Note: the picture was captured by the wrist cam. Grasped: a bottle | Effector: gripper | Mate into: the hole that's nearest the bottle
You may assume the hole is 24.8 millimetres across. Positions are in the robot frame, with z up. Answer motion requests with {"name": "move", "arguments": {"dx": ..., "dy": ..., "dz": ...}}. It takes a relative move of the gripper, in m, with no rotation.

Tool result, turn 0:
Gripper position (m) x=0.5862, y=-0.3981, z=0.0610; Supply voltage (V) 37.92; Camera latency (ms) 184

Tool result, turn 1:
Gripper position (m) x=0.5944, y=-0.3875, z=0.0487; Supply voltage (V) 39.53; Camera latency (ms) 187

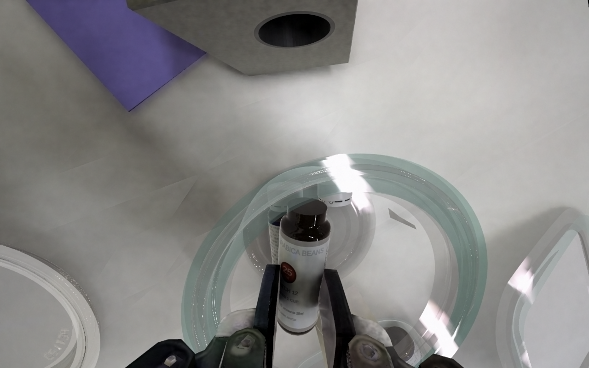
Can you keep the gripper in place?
{"name": "move", "arguments": {"dx": 0.0000, "dy": 0.0000, "dz": 0.0000}}
